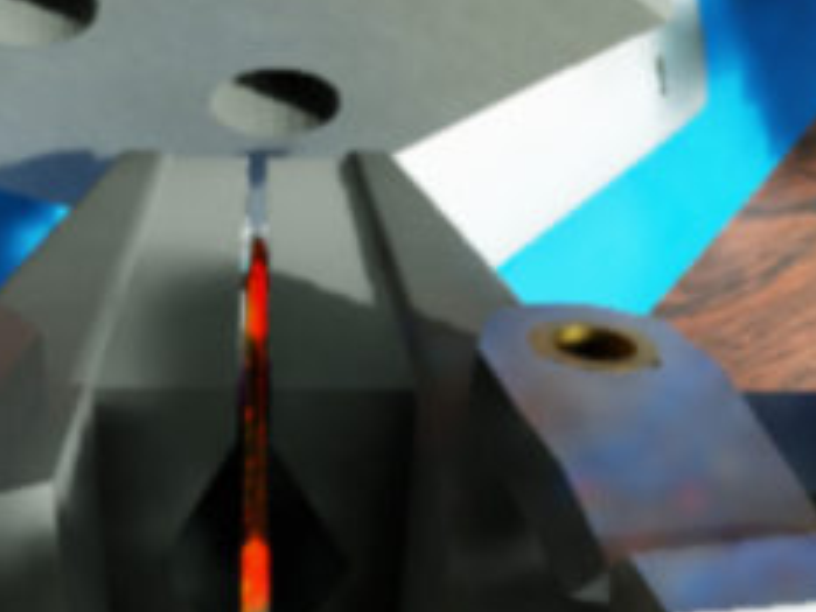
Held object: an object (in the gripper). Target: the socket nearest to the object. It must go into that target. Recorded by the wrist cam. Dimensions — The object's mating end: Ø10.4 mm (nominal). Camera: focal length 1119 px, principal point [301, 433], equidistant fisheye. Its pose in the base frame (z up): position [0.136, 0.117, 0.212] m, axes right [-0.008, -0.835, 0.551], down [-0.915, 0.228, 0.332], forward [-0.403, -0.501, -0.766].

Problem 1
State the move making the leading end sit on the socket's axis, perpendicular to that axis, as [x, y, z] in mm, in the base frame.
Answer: [0.3, -1.3, 1.3]

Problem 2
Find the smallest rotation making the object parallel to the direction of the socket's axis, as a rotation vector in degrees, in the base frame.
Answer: [1, 17, -9]

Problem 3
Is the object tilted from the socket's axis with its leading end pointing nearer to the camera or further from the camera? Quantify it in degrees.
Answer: 19 degrees nearer

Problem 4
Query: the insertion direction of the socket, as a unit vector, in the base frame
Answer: [0.79, -0.33, -0.52]

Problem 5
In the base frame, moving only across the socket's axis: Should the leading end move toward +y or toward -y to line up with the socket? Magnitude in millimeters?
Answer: 1.3 mm -y

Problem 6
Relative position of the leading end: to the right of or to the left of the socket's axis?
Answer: Left

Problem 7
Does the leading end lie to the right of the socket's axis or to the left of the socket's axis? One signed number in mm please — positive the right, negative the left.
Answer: -1.8
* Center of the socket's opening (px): [275, 104]
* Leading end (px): [258, 237]
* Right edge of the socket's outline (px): [341, 103]
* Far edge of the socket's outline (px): [275, 136]
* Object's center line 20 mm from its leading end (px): [257, 446]
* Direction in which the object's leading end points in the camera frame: [0.00, -1.00, -0.08]
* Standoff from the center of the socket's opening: 14.6 mm
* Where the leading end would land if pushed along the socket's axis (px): [258, 107]
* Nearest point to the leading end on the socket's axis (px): [277, 234]
